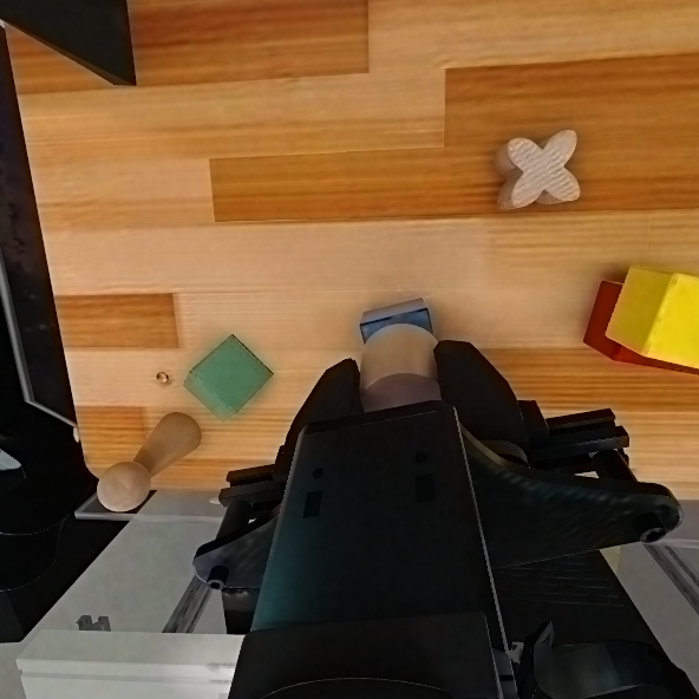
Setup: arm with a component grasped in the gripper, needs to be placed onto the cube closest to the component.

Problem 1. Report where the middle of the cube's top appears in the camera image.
(401, 350)
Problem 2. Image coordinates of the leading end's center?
(401, 358)
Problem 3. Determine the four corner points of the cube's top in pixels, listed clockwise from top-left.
(357, 324), (428, 306), (444, 376), (376, 391)
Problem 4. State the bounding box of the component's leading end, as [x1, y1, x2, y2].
[361, 323, 441, 390]
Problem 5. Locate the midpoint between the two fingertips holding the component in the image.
(402, 375)
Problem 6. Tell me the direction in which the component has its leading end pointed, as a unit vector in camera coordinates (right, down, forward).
[0.07, -0.49, 0.87]
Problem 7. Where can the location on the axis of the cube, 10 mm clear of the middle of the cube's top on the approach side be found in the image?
(401, 357)
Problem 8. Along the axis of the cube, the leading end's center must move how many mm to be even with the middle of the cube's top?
23.4 mm
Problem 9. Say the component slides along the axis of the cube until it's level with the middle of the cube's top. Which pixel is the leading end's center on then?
(400, 342)
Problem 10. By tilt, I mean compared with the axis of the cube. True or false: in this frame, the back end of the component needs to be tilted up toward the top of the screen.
True
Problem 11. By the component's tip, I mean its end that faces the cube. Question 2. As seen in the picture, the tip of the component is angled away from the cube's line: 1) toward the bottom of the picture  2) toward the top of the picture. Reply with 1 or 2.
2
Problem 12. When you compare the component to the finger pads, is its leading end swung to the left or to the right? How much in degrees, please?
0 degrees
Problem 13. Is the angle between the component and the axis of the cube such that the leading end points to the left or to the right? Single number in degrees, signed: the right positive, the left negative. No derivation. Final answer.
-1
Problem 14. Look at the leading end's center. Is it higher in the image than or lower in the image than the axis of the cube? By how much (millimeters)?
higher, 3.6 mm
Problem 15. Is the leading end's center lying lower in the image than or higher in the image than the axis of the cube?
higher
